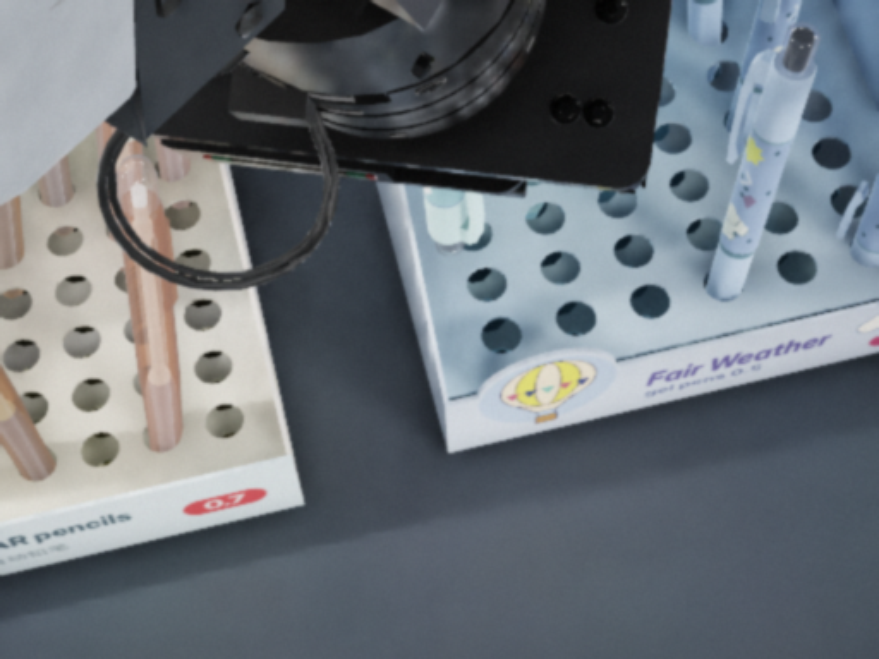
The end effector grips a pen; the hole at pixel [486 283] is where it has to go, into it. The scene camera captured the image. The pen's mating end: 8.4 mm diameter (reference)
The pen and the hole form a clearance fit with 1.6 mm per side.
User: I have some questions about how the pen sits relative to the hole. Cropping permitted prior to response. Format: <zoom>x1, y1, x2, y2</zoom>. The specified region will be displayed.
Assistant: <zoom>360, 130, 560, 330</zoom>
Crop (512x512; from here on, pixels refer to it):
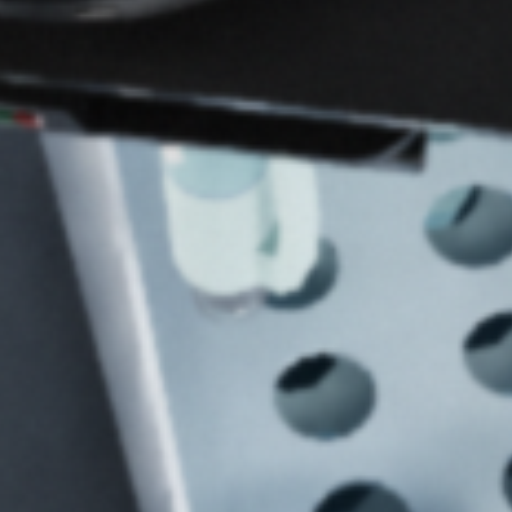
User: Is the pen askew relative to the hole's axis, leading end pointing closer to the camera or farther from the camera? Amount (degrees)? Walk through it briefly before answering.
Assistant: If it were straight, the pen would be seen about 29° from end-on
It's seen about 24° from end-on
Its top leans 29 - 24 = 5° closer to the camera, so its leading end points farther from the camera
Answer: 5° farther
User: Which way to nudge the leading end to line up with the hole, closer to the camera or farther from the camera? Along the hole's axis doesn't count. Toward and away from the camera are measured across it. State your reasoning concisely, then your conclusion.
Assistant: Leading end at (230, 294), hole at (324, 394)
Gap along the axis ≈ 21.9 mm
Pushed straight in, it lands at (238, 387)
Its miss has a component of 13.4 px farther from the camera
Scale that way ≈ 7.85 px/mm
Offset = 13.4 / 7.85 = 1.7 mm
Answer: closer
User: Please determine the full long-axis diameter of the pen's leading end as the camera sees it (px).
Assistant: 76
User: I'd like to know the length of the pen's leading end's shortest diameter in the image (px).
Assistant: 69
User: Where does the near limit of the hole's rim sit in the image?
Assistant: (328, 441)
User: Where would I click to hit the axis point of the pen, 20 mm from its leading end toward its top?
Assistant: (222, 218)
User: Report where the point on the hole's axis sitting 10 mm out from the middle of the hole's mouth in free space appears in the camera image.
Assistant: (322, 353)
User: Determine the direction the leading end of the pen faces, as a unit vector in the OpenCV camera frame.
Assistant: [0.05, 0.36, 0.93]
